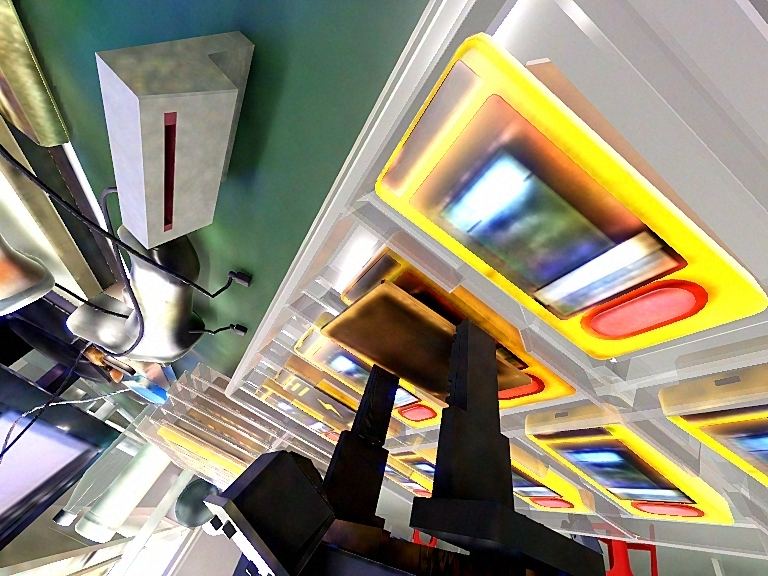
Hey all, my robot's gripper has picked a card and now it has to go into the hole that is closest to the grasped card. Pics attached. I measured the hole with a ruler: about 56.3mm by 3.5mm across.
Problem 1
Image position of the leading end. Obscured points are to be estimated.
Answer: [346, 309]

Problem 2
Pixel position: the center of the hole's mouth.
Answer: [169, 183]

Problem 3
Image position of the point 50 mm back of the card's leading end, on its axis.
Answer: [432, 361]

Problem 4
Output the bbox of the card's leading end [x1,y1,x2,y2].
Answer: [318, 277, 384, 332]

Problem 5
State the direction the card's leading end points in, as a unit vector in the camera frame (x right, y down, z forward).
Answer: [-0.78, -0.52, -0.33]

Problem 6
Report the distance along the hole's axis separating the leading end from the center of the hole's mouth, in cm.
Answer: 8.62 cm

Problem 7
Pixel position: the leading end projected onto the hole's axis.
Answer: [316, 337]

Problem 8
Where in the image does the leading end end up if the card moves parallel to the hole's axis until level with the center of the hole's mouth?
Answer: [202, 155]

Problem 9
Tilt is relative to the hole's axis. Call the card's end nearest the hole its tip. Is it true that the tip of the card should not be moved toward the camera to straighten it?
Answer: Yes

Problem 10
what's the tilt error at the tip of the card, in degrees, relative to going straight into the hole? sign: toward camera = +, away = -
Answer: +14.2°

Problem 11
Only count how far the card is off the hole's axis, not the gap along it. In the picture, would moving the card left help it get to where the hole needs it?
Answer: Yes

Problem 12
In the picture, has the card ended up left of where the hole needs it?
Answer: No

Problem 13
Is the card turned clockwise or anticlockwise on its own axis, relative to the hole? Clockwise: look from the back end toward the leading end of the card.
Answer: Clockwise

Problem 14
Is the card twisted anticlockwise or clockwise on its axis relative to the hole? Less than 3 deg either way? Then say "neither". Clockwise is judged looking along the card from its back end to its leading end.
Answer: neither

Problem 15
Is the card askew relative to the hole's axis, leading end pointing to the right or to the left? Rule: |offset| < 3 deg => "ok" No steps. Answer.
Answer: Left
